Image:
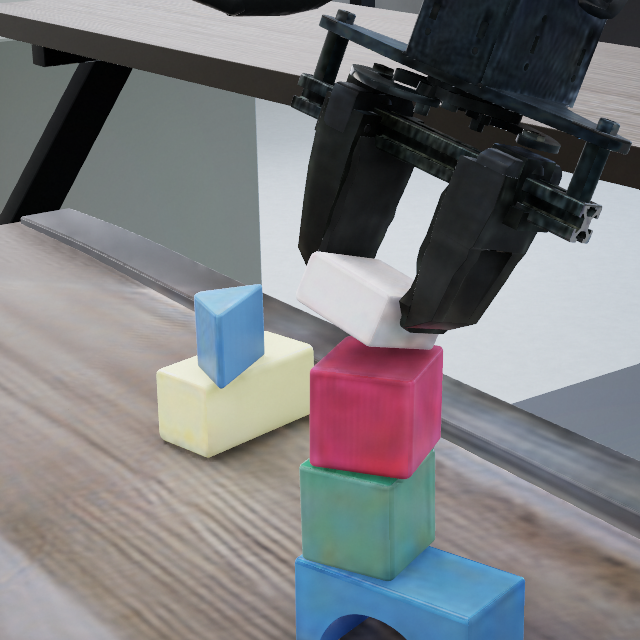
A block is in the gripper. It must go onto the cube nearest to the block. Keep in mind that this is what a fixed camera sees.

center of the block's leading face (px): [362, 325]
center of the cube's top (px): [377, 356]
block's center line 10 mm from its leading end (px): [376, 292]
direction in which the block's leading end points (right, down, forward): [-0.36, 0.90, 0.25]
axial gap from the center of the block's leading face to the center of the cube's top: 8 mm
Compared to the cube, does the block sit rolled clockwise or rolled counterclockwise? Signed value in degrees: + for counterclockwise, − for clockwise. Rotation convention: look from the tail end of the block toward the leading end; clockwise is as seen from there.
-23
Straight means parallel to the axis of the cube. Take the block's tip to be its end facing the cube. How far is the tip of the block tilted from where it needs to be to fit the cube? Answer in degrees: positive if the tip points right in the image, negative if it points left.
-22°
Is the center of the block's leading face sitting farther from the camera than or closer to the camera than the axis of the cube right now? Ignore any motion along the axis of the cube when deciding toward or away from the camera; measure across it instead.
farther
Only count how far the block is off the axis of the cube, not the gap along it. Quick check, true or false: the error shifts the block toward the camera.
False
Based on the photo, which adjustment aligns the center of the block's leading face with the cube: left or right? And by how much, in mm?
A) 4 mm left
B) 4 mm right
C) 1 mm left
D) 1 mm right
B
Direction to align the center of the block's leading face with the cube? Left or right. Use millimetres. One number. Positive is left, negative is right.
-4
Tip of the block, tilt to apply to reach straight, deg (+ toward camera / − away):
-4°
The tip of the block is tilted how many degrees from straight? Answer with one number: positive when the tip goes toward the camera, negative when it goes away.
+4°
